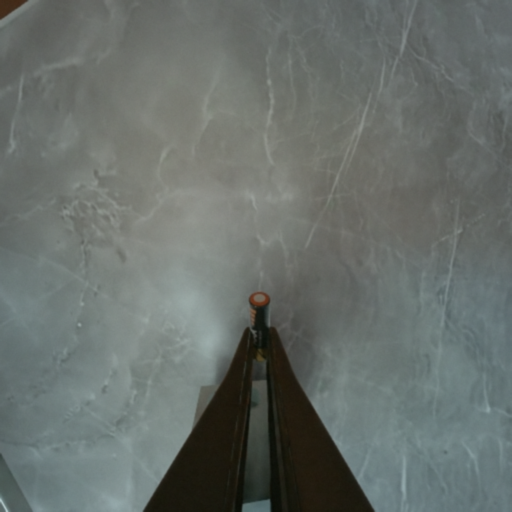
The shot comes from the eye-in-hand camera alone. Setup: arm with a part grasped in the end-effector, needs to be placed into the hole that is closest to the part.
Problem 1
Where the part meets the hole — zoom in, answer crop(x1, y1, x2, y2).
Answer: crop(210, 280, 360, 430)
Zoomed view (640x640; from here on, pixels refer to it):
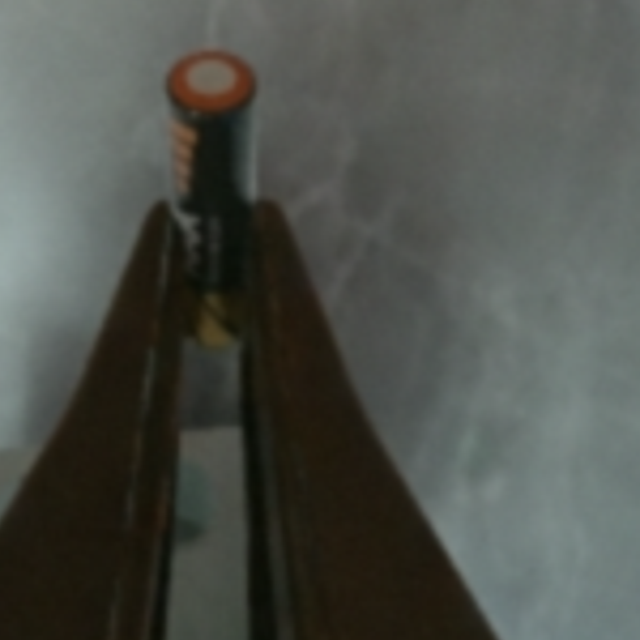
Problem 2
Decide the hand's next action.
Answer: Swing the part's back end 11° away from the camera, pivoting on its leading end. Shift the part 4.4 mm left and 5.4 mm toward the camera. Then push it straight in.
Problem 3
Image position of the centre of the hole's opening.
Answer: (177, 498)
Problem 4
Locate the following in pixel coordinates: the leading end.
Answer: (212, 319)
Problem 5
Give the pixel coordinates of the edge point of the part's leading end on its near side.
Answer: (212, 358)
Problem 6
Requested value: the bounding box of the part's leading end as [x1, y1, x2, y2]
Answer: [176, 285, 248, 358]
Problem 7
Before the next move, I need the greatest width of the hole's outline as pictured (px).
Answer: 86
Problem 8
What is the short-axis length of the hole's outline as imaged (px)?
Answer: 76
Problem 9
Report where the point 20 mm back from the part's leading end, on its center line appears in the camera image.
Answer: (211, 224)
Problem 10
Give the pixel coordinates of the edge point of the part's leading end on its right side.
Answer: (248, 320)
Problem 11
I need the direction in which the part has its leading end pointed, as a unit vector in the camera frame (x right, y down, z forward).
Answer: [0.01, 0.88, 0.47]
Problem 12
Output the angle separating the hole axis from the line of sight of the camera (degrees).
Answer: 32
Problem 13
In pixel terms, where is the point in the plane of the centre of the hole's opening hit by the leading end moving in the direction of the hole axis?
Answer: (208, 459)
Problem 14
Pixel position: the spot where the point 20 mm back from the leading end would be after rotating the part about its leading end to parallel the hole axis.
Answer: (215, 200)
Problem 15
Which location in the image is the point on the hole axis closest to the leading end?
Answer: (179, 354)
